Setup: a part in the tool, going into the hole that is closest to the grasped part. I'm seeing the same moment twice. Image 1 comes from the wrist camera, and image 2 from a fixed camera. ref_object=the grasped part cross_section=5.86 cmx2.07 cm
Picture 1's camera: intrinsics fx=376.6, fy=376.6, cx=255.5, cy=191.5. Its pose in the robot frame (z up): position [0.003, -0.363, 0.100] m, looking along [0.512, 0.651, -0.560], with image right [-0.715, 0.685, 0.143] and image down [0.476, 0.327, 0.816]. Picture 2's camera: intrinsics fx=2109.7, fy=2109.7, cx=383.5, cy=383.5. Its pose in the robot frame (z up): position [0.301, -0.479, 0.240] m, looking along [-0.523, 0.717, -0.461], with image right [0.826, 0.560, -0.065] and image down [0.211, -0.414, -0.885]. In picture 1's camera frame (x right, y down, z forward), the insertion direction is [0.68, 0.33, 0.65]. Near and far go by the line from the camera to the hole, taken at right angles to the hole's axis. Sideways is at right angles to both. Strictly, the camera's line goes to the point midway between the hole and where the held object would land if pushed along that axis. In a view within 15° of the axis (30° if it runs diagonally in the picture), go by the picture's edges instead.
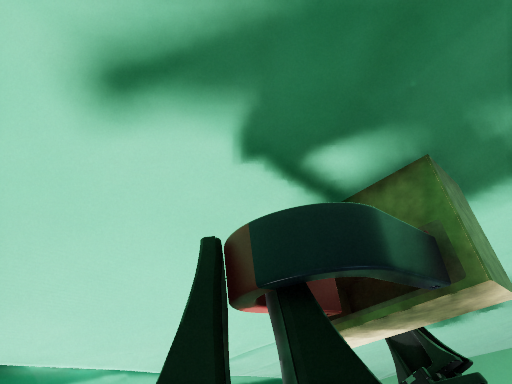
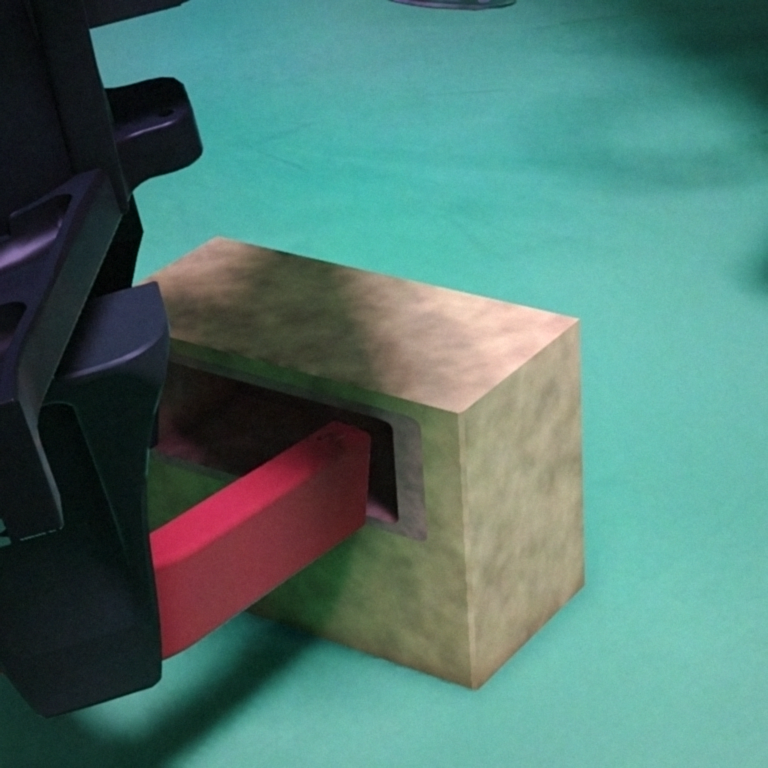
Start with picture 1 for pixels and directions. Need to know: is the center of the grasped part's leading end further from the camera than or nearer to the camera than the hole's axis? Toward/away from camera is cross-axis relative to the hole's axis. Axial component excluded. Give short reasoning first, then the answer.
Picture 1: leading end at (377, 279), hole at (373, 278)
Picture 2: leading end at (243, 432), hole at (267, 437)
Let g be the gap along the axis, d the offset away from picture 1's camera, and s the offset downward in picture 1
s ≈ -0.2 mm
In picture 1 it looks -1.3 mm out along the axis: 0.48 g + 0.88 d = -1.3
In picture 2 it looks 3.1 mm out along the axis: 0.74 g - 0.12 d - 0.66 s = 3.1
Solving: g = 3.5 mm, d = -3.4 mm
=> Nearer
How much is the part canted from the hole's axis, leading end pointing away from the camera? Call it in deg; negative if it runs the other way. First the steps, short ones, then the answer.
If it were straight, the part would be seen about 28° from end-on
It's seen about 26° from end-on
Its tail end leans 28 - 26 = 2° nearer to the camera, so its leading end points further from the camera
=> 2
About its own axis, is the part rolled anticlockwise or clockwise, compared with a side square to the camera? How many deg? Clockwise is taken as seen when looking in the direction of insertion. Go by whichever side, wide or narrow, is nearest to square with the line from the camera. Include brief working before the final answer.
Across its leading end, its midline runs from (370, 257) to (383, 302)
Square to the camera, that would run from (380, 256) to (373, 302)
So it's rolled about 26° anticlockwise
=> Anticlockwise, 26°
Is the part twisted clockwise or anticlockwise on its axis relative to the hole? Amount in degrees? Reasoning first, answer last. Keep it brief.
Across its leading end, its midline runs from (370, 257) to (383, 302)
Matched to the hole, that would run from (369, 257) to (385, 302)
So it's rolled about 5° clockwise
=> Clockwise, 5°
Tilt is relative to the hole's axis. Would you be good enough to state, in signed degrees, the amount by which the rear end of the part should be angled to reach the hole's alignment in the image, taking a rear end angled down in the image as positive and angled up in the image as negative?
-4°
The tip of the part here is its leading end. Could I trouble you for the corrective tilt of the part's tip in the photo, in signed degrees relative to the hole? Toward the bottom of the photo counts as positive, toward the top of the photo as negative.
+4°
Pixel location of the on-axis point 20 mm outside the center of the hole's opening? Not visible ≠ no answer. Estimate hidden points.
(350, 270)
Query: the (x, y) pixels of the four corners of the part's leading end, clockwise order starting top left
(317, 274), (435, 235), (453, 285), (326, 317)
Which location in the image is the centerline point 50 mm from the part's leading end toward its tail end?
(311, 265)
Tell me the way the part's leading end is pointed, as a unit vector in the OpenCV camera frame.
[0.68, 0.26, 0.69]
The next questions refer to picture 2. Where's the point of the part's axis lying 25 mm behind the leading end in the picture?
(161, 481)
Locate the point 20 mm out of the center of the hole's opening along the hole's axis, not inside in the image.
(202, 483)
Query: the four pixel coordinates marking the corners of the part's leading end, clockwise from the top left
(126, 341), (372, 432), (366, 527), (126, 432)
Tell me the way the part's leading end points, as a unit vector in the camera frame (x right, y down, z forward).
[0.56, -0.34, 0.76]
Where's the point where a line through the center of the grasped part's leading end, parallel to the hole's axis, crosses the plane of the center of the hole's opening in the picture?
(254, 424)
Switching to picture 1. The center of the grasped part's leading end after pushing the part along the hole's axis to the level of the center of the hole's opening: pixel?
(380, 280)
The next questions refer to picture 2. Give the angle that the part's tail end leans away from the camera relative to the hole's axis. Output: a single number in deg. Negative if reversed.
-3
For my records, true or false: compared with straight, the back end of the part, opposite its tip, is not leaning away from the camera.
True
